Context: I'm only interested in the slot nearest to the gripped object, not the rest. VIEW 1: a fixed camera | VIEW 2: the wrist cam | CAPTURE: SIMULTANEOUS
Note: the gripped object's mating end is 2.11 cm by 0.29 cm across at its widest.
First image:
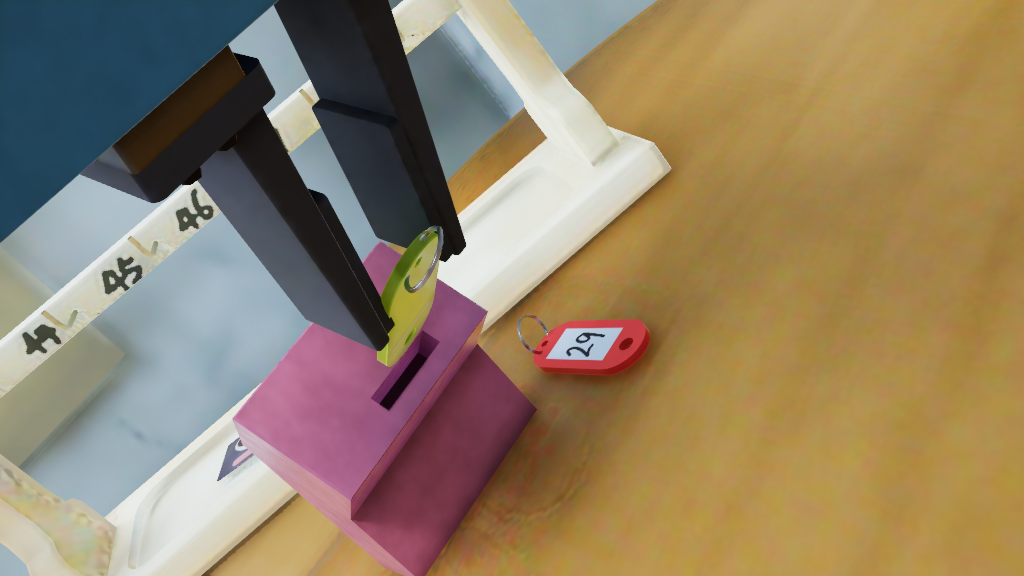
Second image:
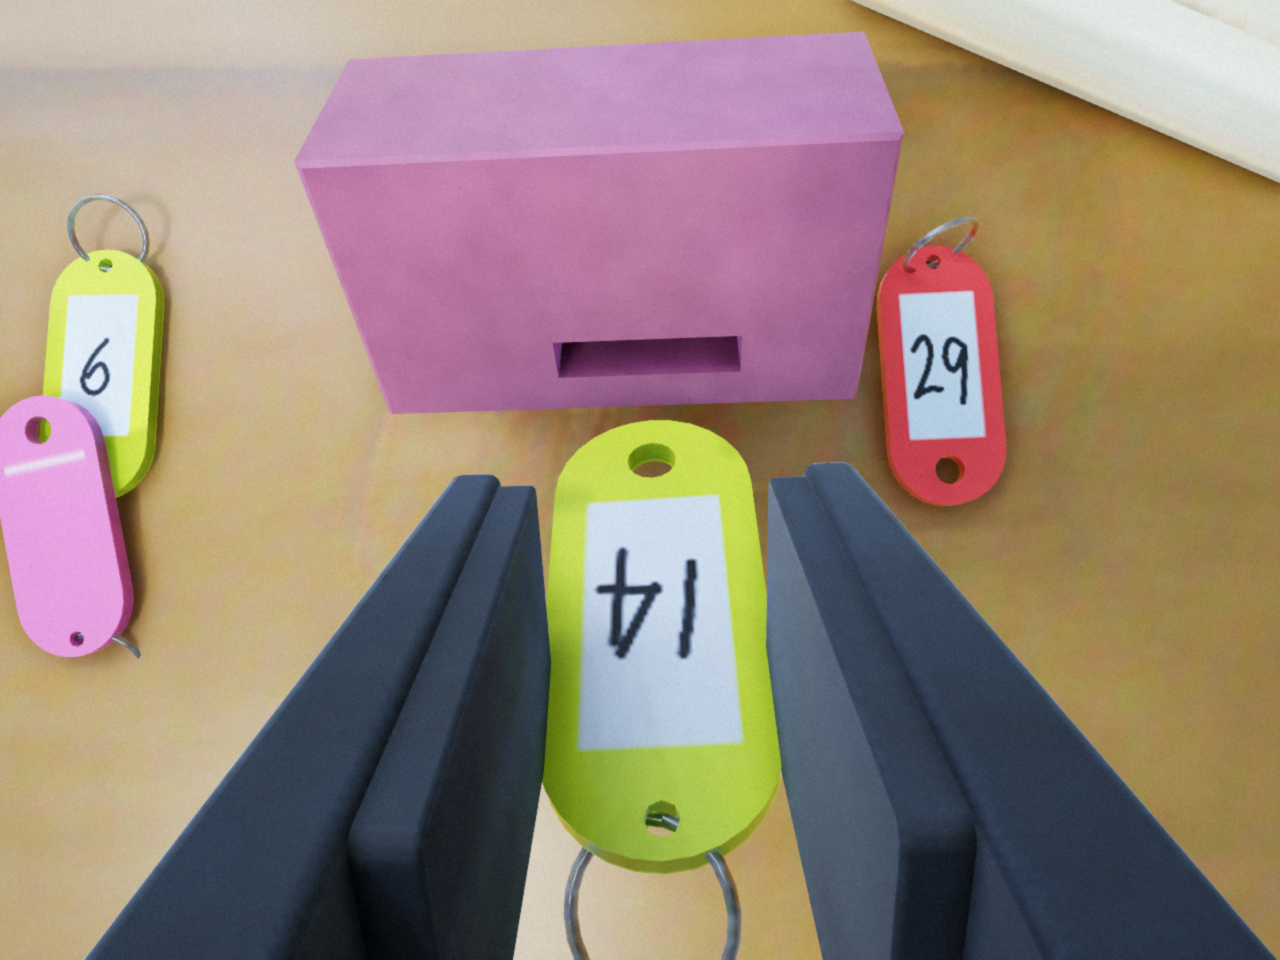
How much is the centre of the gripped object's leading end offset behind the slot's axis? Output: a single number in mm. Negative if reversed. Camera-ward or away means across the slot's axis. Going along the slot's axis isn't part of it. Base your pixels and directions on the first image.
1
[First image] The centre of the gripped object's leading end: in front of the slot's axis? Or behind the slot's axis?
Behind
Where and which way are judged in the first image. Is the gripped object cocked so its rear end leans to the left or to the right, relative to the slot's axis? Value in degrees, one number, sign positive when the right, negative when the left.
-1
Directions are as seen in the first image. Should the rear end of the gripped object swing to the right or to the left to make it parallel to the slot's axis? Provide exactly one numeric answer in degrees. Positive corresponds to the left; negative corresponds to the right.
-1
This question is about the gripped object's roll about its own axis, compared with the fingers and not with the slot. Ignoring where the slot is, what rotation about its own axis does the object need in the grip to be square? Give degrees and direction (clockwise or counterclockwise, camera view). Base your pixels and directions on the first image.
3° clockwise
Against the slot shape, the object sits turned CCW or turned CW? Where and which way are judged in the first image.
CCW
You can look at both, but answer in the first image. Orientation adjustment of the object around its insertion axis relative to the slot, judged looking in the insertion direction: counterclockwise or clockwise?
clockwise
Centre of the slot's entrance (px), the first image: (405, 369)
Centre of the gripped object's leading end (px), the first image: (404, 344)
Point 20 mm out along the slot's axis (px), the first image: (410, 343)
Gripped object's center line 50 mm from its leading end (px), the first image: (413, 250)
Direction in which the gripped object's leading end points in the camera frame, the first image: [-0.14, 0.45, 0.88]
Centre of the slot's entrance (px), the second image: (647, 357)
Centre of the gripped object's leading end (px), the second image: (651, 429)
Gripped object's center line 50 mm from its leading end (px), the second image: (664, 874)
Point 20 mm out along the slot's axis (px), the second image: (647, 471)
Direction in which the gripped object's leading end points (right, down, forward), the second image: [-0.01, -0.73, 0.69]
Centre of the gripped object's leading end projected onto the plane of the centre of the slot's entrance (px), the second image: (651, 345)
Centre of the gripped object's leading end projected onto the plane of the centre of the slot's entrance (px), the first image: (401, 364)
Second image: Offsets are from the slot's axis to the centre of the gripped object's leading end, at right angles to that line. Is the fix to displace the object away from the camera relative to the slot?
Yes
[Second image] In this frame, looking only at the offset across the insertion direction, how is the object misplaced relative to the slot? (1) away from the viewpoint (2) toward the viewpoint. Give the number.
2
